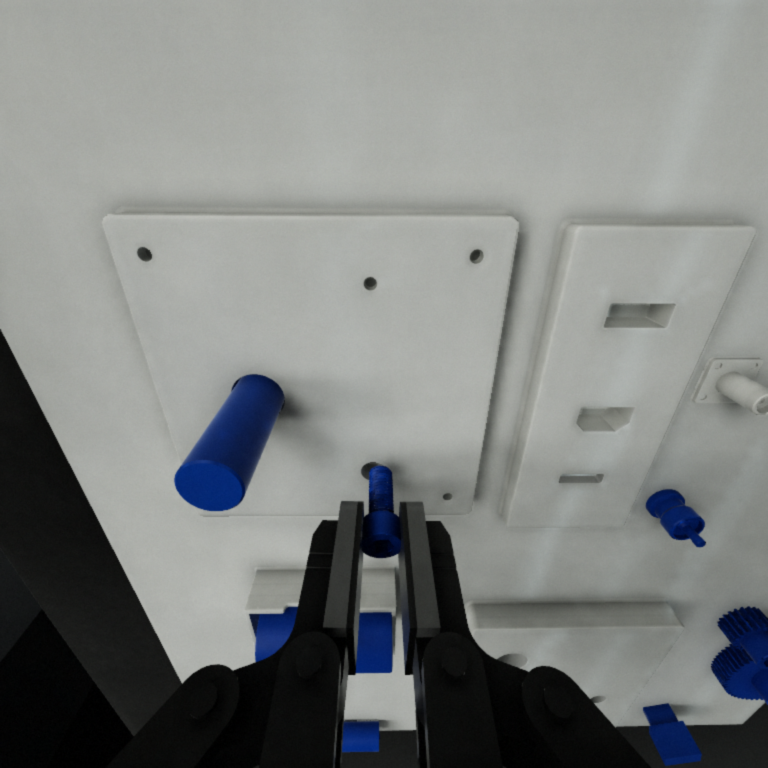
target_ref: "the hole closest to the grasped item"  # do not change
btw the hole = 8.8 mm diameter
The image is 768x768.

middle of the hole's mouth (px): (373,471)
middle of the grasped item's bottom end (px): (380,472)
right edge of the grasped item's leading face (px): (392,472)
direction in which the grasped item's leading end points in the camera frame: [-0.02, -0.57, 0.82]
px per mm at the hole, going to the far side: 2.1
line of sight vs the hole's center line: 42°
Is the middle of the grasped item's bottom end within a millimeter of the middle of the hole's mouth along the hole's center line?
no
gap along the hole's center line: 6 mm
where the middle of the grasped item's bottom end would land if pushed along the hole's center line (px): (380,462)
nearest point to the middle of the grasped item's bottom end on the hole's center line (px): (373,482)
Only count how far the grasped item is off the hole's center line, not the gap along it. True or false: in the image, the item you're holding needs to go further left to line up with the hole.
True
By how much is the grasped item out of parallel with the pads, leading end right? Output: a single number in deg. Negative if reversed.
-1
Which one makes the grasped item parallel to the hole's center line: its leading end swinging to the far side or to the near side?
far side
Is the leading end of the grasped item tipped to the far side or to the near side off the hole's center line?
near side
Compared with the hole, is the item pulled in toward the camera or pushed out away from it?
Pulled in
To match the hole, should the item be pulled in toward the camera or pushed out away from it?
Pushed out
